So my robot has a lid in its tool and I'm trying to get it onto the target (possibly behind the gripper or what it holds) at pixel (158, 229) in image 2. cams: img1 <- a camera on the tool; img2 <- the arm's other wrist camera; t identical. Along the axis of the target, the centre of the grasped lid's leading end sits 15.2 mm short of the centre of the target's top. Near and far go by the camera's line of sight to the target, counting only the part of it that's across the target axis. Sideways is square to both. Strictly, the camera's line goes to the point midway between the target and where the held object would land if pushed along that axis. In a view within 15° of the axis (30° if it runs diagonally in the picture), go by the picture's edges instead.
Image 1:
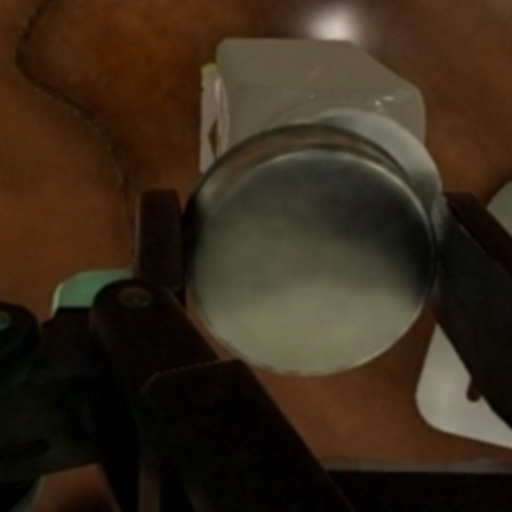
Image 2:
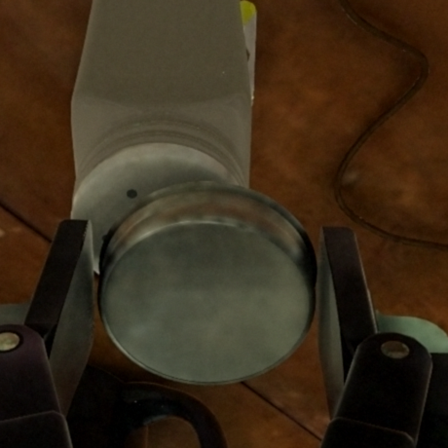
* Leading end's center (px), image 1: (300, 240)
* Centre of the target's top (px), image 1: (343, 209)
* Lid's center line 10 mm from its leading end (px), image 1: (310, 263)
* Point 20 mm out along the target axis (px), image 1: (366, 245)
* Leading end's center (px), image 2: (207, 271)
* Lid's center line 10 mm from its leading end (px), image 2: (206, 303)
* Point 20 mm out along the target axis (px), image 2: (154, 291)
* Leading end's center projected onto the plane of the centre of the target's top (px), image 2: (207, 225)
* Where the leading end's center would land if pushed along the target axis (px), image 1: (289, 214)
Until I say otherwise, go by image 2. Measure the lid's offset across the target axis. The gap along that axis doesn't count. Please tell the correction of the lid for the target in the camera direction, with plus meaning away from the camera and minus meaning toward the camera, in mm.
+1.5 mm
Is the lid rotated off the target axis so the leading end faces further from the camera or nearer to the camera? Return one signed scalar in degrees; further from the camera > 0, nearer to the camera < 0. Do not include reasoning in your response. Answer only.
2
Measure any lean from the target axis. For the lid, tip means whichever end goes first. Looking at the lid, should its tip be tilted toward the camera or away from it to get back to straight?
toward
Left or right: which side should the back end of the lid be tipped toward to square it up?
Right
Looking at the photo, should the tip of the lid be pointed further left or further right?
It should be pointed further left.
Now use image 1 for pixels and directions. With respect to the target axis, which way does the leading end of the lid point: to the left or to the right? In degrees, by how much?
0°
